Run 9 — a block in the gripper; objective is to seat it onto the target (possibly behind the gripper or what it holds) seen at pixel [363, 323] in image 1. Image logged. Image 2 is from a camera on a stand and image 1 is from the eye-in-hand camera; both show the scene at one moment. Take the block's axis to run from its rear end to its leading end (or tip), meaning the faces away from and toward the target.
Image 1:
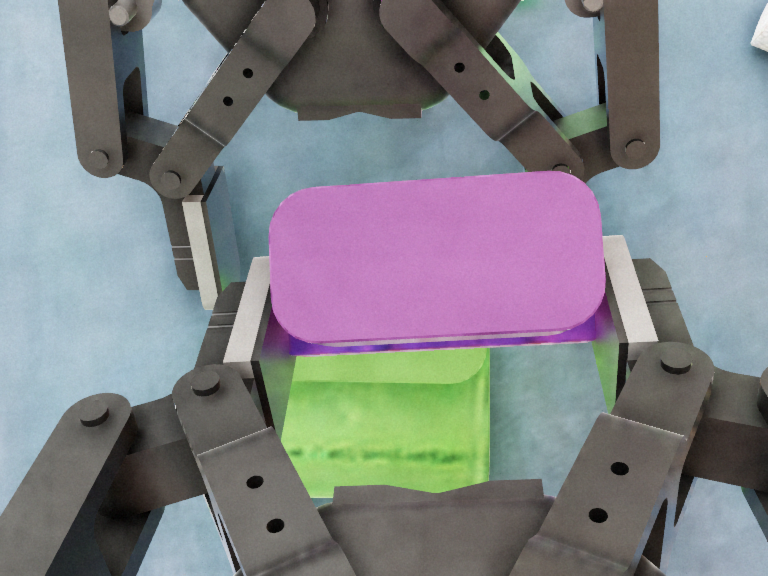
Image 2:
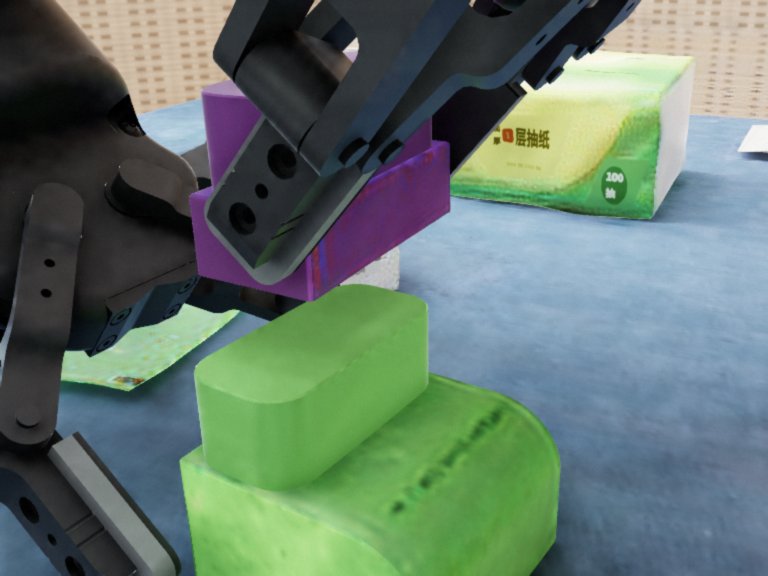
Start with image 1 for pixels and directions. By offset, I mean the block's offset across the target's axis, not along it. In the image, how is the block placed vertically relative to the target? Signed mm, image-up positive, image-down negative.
+9 mm
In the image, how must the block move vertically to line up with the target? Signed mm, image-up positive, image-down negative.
-9 mm
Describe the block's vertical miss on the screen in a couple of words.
Too far up
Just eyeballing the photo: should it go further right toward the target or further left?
It should go further left.
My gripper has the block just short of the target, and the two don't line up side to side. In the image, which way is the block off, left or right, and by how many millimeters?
Right, 19 mm
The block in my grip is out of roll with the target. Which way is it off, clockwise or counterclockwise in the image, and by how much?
Counterclockwise, by 4°.
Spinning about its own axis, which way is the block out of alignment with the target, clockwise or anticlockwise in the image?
It's out anticlockwise.
